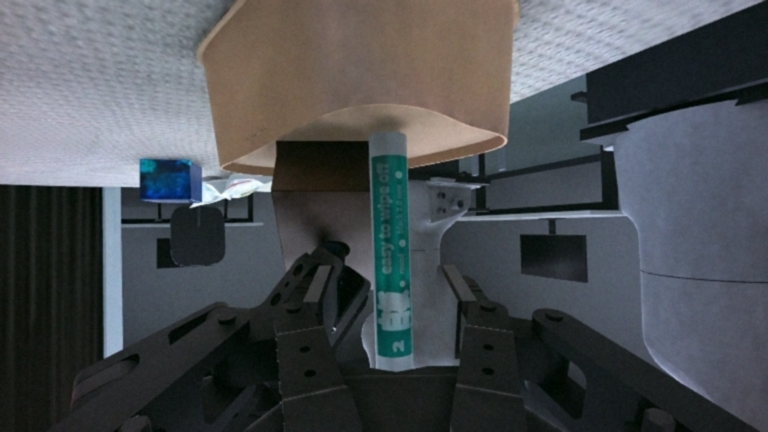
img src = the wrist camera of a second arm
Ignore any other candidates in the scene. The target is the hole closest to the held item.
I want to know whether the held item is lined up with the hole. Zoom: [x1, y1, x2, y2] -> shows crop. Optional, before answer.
[280, 190, 380, 290]
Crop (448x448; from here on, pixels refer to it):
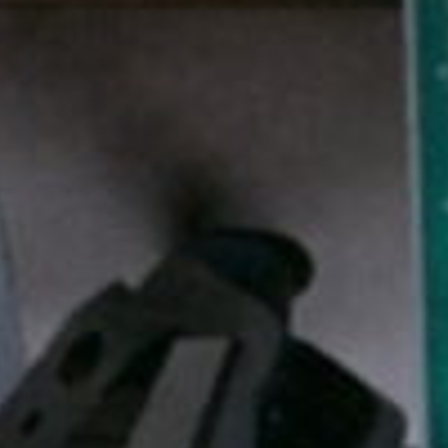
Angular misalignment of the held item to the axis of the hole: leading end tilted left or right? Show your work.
Leading end at [228, 274]
10 mm back along its center line: [219, 344]
If it were straight, that would be at [228, 344]
The difference has a component of 8.8 px left
At about 8.75 px/mm, that's 8.8 / 8.75 = 1.0 mm
Its rear end leans asin(1.0 / 10) = 6° that way, so its leading end points right
So: Right
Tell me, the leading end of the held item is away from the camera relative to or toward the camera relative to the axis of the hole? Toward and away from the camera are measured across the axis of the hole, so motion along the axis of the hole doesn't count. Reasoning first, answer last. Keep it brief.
Leading end at [228, 274], hole at [243, 271]
Gap along the axis ≈ 1.6 mm
Pushed straight in, it lands at [228, 264]
Its miss has a component of 8.0 px toward the camera
Scale that way ≈ 5.05 px/mm
Offset = 8.0 / 5.05 = 1.6 mm
So: Toward
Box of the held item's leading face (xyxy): [161, 233, 295, 313]
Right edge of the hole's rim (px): [314, 270]
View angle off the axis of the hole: 53°
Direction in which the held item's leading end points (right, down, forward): [0.01, -0.74, 0.67]
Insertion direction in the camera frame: [-0.09, -0.73, 0.67]
